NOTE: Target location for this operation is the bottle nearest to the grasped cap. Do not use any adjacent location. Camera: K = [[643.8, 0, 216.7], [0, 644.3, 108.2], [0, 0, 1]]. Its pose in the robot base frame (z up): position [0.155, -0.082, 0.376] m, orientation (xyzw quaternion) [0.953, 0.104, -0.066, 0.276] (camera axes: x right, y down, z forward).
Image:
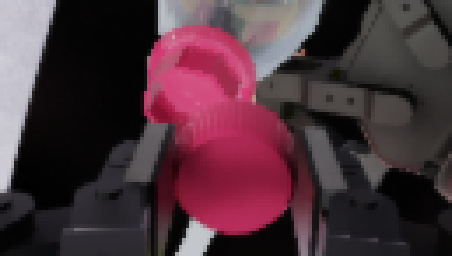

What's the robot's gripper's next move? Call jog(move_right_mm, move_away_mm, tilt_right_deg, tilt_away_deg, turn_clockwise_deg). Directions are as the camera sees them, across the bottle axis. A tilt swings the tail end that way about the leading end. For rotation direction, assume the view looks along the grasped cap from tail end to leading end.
jog(-15.5, -3.9, -6, 8, 0)
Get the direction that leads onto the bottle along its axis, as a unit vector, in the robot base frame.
[0.00, 0.00, -1.00]
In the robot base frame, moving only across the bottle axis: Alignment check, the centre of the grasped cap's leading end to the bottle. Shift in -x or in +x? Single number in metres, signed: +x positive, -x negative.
-0.0150
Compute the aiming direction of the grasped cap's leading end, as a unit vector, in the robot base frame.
[-0.12, -0.12, -0.98]
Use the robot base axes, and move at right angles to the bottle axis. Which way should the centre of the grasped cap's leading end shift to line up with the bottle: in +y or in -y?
+y
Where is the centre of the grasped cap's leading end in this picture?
[235, 153]
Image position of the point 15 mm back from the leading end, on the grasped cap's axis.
[233, 184]
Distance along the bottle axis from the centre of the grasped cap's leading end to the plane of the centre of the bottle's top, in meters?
0.0066 m
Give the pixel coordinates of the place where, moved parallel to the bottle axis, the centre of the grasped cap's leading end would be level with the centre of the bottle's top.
[239, 138]
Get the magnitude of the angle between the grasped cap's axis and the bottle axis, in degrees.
10°
